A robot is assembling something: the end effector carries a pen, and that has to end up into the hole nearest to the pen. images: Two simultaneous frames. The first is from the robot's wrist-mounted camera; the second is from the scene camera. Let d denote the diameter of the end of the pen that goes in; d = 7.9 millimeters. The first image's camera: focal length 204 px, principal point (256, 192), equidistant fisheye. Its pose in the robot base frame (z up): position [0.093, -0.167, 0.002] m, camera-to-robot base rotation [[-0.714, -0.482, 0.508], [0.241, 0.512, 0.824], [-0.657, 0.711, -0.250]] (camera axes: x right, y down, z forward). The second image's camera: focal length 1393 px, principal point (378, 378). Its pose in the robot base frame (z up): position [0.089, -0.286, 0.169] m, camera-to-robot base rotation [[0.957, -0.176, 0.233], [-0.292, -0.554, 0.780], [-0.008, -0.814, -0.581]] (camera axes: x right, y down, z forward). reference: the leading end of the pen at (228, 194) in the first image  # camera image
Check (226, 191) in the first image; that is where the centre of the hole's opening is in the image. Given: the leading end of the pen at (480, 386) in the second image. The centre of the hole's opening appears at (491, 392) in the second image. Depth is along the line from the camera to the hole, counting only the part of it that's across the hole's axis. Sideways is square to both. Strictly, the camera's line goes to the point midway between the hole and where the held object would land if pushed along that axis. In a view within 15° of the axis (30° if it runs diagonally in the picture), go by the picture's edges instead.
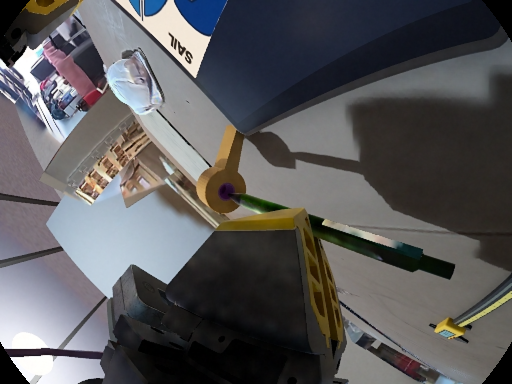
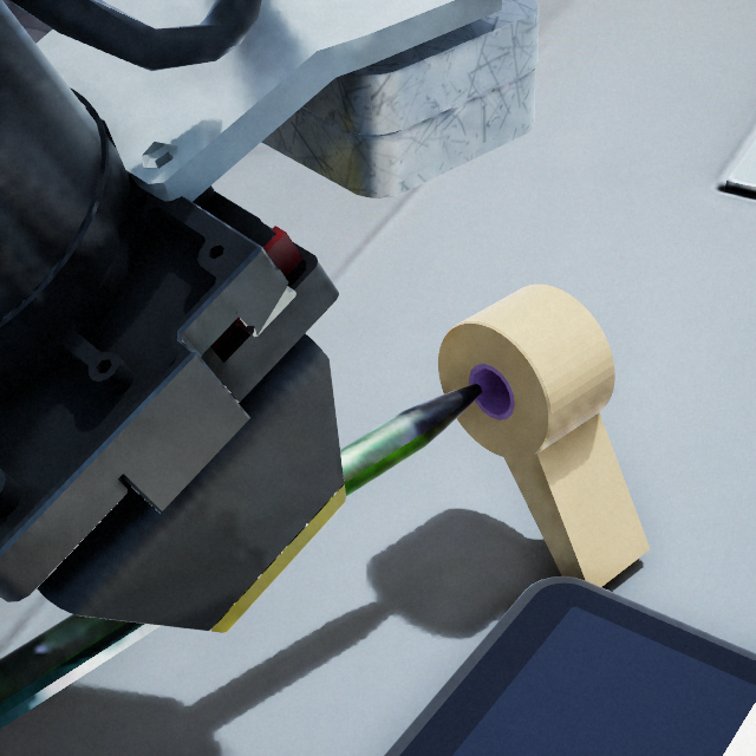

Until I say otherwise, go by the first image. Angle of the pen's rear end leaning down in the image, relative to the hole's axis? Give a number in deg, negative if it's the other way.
-4
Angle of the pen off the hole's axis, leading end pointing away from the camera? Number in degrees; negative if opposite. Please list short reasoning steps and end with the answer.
Leading end at (228, 194)
50 mm back along its center line: (272, 210)
If it were straight, that would be at (265, 213)
The difference has a component of 5.2 px away from the camera
At about 1.32 px/mm, that's 5.2 / 1.32 = 3.9 mm
Its rear end leans asin(3.9 / 50) = 4° that way, so its leading end points toward the camera
Answer: -4
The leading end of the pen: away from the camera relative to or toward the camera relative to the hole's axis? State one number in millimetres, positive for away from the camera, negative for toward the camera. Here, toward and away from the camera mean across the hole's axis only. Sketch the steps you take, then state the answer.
The first image: leading end at (228, 194), hole at (226, 191)
The second image: leading end at (480, 386), hole at (491, 392)
Let g be the gap along the axis, d the offset away from the first image's camera, and s the offset downward in the first image
s ≈ 1.3 mm
In the first image it looks 2.5 mm out along the axis: 0.45 g + 0.89 d - 0.01 s = 2.5
In the second image it looks 1.4 mm out along the axis: 0.79 g + 0.54 d - 0.29 s = 1.4
Solving: g = 0.5 mm, d = 2.6 mm
Answer: 2.6
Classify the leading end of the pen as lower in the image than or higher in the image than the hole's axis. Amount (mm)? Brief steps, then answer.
Leading end at (228, 194), hole at (226, 191)
Gap along the axis ≈ 0.6 mm
Pushed straight in, it lands at (228, 194)
Its miss has a component of 1.7 px down in the image
Scale that way ≈ 1.29 px/mm
Offset = 1.7 / 1.29 = 1.3 mm
Answer: Lower, 1.3 mm
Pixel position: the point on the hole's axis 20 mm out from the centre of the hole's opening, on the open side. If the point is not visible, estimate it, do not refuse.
(238, 197)
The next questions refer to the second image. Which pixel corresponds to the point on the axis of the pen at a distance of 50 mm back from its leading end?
(314, 491)
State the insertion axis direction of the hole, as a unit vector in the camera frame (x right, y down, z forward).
[0.72, -0.41, 0.56]
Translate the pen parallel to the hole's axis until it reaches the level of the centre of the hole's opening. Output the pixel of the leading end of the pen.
(482, 385)
